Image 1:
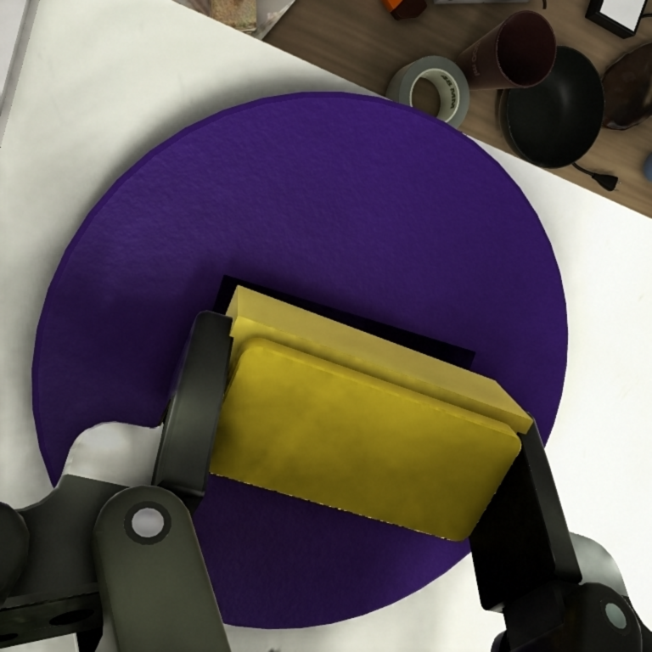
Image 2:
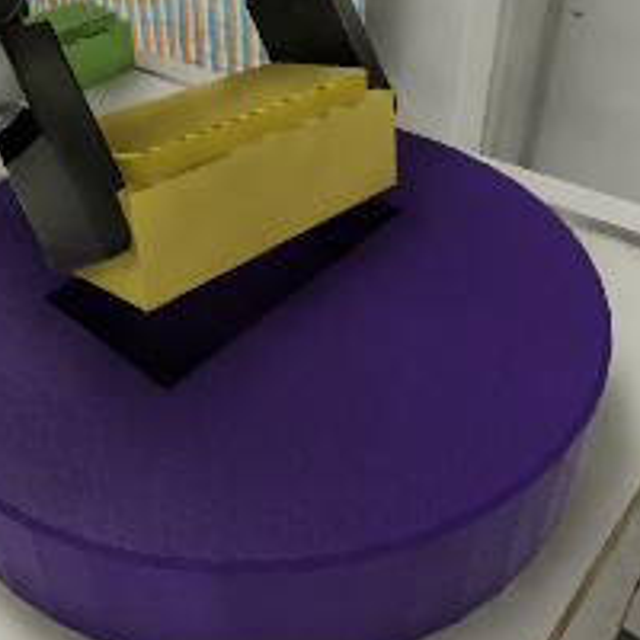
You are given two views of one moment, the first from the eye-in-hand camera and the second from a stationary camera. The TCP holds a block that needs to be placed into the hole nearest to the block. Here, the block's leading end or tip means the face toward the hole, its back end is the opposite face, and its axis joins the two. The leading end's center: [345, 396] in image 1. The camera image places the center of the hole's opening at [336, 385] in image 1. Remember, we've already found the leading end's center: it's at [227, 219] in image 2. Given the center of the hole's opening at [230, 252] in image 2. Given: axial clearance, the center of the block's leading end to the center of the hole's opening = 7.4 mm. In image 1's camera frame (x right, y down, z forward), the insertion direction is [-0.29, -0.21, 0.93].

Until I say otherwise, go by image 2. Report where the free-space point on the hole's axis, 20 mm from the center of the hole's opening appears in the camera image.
[225, 164]

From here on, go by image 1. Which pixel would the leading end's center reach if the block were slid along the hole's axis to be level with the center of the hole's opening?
[335, 386]

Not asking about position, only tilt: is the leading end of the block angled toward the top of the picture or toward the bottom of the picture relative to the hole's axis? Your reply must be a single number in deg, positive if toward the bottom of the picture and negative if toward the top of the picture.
-7

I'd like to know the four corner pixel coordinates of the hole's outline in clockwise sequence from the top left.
[223, 274], [476, 352], [429, 476], [176, 423]

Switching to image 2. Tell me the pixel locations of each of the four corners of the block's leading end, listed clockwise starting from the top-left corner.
[45, 259], [279, 159], [396, 183], [147, 312]

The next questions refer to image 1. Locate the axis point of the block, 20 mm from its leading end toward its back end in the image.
[363, 443]

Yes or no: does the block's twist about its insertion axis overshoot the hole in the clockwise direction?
Yes

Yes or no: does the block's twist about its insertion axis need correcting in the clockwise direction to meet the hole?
No

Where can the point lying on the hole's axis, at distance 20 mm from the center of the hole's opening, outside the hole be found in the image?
[366, 414]

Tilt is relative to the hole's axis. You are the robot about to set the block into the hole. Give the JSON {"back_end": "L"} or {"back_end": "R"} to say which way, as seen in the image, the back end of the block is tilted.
{"back_end": "L"}

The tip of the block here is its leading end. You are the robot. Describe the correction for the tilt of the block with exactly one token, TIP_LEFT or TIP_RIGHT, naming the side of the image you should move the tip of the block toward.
TIP_LEFT

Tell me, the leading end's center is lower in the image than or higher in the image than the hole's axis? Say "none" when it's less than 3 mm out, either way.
none

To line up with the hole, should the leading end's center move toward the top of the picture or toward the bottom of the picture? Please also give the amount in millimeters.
Up, 0.4 mm

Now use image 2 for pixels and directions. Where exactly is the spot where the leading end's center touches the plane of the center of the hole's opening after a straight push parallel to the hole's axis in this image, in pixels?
[229, 250]

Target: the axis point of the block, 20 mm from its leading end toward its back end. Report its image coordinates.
[215, 120]

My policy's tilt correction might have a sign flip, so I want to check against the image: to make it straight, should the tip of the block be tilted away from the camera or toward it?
The tip should be tilted away from the camera.

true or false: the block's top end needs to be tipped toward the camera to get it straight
true
